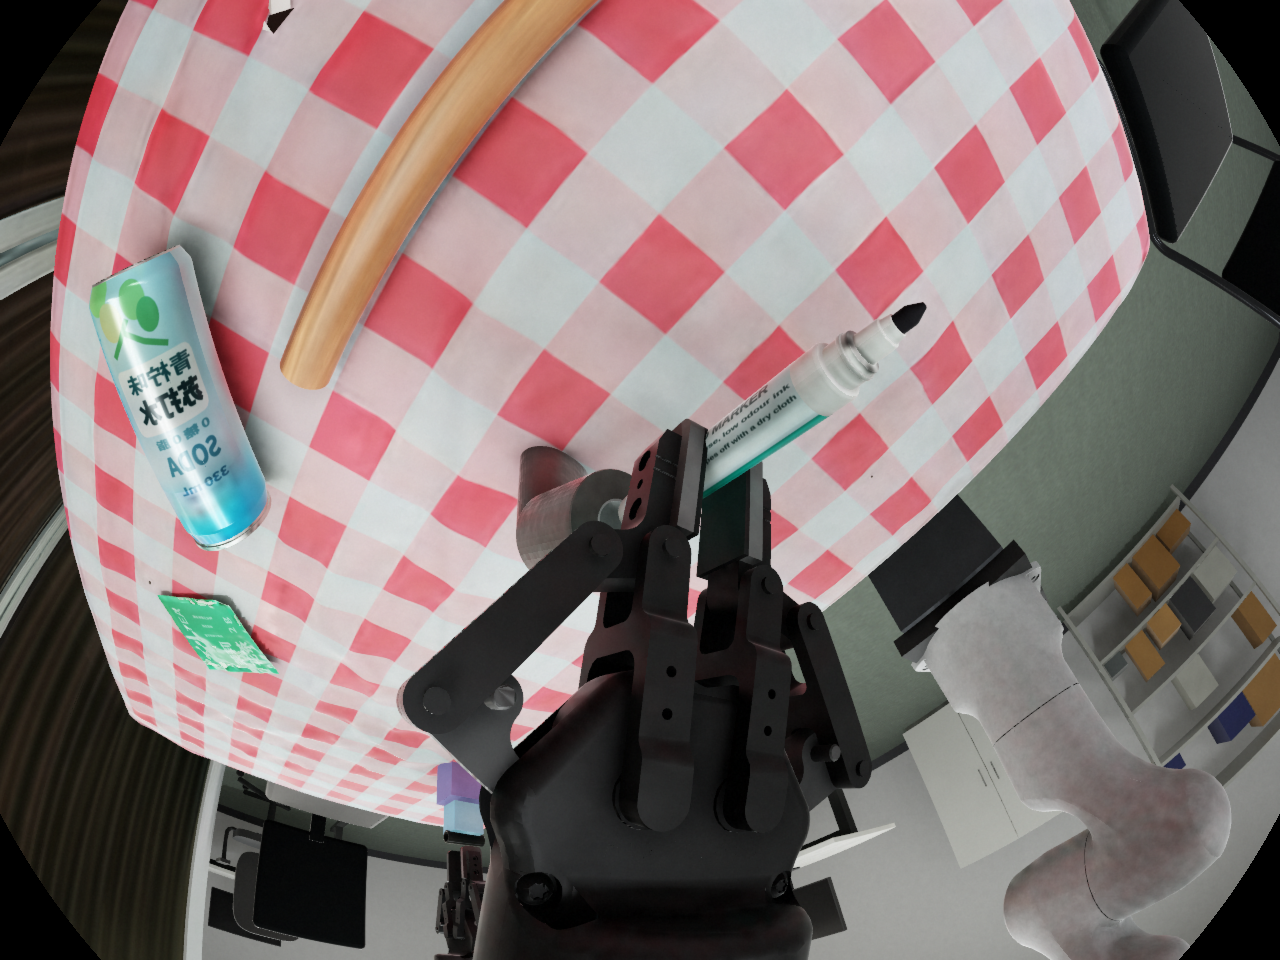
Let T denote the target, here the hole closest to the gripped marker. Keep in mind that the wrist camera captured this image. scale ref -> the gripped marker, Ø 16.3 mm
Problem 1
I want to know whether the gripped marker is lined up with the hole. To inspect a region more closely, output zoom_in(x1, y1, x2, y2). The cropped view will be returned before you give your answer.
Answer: zoom_in(570, 400, 800, 630)
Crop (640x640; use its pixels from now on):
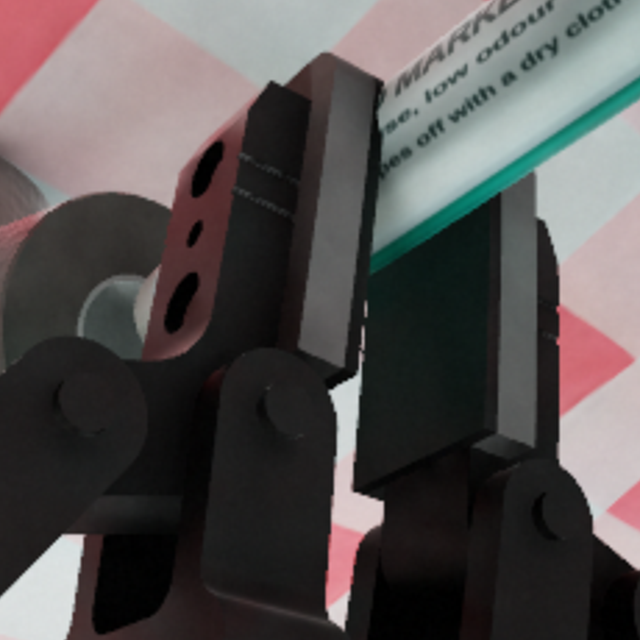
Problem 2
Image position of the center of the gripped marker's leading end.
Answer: [181, 323]
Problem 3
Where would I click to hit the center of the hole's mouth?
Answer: [134, 342]
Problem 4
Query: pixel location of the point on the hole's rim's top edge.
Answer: [119, 281]
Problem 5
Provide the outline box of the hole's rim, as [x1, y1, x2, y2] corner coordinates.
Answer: [82, 280, 184, 405]
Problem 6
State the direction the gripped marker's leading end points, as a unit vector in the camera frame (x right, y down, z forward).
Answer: [-0.49, 0.40, 0.77]
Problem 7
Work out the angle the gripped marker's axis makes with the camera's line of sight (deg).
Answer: 37
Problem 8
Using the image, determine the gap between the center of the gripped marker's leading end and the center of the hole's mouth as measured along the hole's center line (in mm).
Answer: 6.3
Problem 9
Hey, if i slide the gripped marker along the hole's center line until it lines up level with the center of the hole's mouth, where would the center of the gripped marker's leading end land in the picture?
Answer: [153, 330]
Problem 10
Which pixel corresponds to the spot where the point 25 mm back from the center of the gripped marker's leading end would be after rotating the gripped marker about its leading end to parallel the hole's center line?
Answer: [307, 291]
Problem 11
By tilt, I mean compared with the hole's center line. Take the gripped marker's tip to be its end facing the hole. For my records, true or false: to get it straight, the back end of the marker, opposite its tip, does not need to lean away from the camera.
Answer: False
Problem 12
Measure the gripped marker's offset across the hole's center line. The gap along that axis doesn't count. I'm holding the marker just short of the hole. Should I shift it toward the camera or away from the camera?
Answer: I should shift it toward the camera.
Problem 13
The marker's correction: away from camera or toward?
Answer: Toward the camera.
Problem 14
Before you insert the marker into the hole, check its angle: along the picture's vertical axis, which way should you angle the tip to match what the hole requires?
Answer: Up
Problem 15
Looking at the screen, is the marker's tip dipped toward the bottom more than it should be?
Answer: Yes
